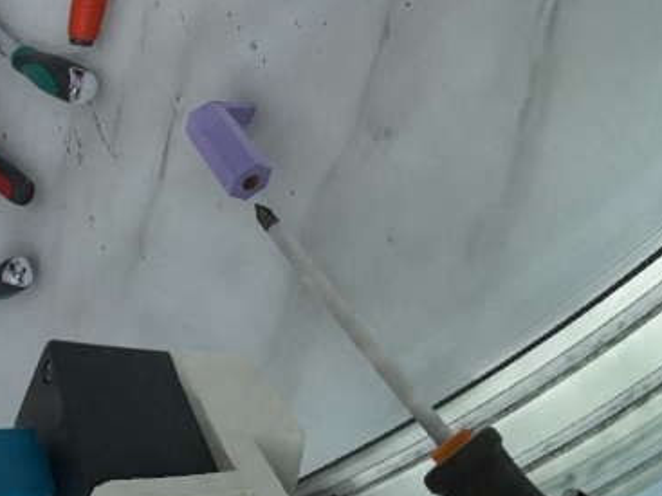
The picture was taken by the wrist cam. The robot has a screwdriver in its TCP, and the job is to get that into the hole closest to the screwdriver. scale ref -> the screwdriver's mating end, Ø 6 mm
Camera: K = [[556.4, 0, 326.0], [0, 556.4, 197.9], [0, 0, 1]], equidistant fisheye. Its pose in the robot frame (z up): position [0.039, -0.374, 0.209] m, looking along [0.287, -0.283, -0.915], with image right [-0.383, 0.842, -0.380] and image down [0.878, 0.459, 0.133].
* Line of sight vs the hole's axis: 55.6 degrees
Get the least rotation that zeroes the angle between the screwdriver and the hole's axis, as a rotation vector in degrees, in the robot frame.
[2, 0, -1]
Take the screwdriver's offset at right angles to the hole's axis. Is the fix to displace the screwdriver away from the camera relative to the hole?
No
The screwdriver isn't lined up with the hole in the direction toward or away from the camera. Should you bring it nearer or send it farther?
Nearer
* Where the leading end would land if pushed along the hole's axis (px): [246, 191]
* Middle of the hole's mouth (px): [250, 182]
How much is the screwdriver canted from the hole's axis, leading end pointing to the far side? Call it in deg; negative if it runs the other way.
-1.1
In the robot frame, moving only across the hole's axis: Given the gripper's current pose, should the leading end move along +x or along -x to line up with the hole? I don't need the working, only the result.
-x
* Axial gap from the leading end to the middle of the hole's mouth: 6.5 mm
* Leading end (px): [255, 204]
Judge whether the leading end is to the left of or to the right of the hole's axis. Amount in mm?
Left, 3.1 mm
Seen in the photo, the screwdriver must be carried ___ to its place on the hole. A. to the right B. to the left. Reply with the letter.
A
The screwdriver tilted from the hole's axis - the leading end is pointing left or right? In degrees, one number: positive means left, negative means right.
+1.6
